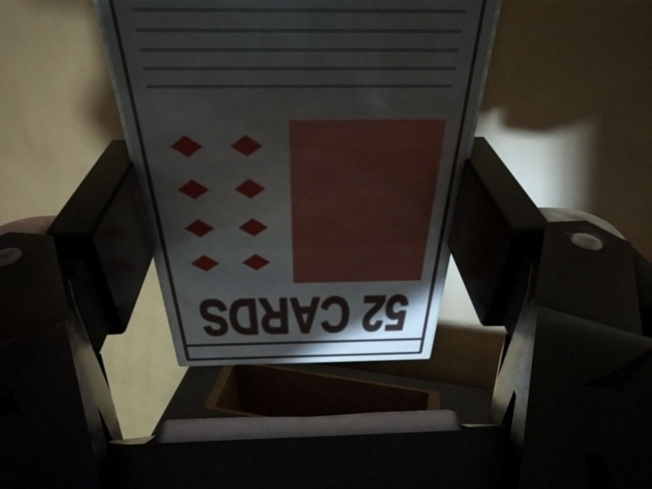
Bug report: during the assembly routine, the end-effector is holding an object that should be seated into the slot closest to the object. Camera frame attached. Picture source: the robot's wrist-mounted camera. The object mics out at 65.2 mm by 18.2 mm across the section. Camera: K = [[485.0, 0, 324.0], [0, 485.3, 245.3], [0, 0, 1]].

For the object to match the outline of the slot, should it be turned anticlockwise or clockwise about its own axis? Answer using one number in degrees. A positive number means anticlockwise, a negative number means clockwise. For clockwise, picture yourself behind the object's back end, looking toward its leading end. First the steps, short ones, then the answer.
Across its leading end, its midline runs from (184, 341) to (423, 334)
Matched to the slot, that would run from (193, 320) to (426, 357)
So it's rolled about 14° anticlockwise
Final answer: -14
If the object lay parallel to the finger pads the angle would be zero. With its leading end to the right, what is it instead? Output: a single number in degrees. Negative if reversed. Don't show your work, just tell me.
0
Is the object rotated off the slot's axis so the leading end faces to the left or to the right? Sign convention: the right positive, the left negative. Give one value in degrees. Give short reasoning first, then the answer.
Leading end at (305, 338)
50 mm back along its center line: (303, 172)
If it were straight, that would be at (300, 171)
The difference has a component of 2.8 px to the right
At about 4.67 px/mm, that's 2.8 / 4.67 = 0.6 mm
Its back end leans asin(0.6 / 50) = 1° that way, so its leading end points to the left
Final answer: -1
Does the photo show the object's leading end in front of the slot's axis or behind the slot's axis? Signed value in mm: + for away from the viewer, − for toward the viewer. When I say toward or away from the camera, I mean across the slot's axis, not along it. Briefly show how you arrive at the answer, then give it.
Leading end at (305, 338), slot at (323, 399)
Gap along the axis ≈ 32.1 mm
Pushed straight in, it lands at (307, 412)
Its miss has a component of 12.4 px toward the viewer
Scale that way ≈ 2.66 px/mm
Offset = 12.4 / 2.66 = 4.7 mm
Final answer: -4.7
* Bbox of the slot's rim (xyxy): [214, 362, 428, 444]
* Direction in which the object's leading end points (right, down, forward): [-0.01, 0.82, 0.57]
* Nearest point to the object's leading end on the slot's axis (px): (323, 326)
